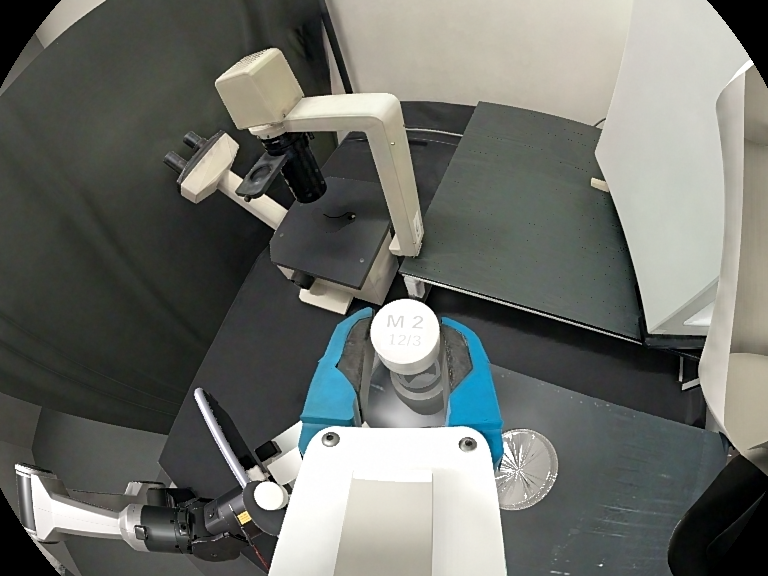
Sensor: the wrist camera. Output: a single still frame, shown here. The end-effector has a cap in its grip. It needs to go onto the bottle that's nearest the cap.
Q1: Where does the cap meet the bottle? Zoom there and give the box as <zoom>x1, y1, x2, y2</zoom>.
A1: <zoom>340, 300, 470, 430</zoom>
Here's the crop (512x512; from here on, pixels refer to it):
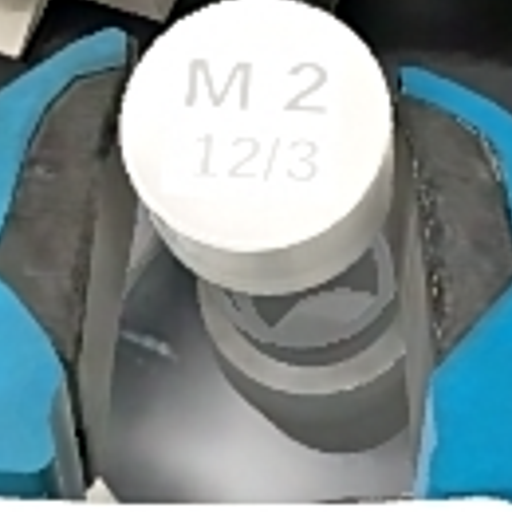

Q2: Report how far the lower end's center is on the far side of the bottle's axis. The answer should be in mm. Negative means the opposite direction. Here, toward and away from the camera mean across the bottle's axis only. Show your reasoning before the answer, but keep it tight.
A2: Lower end at (270, 172), bottle at (303, 247)
Gap along the axis ≈ 9.8 mm
Pushed straight on, it lands at (276, 189)
Its miss has a component of 63.8 px to the far side
Scale that way ≈ 5.57 px/mm
Offset = 63.8 / 5.57 = 11.5 mm
Answer: 11.5
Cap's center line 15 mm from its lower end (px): (261, 143)
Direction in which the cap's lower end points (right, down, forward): [0.17, 0.46, 0.87]
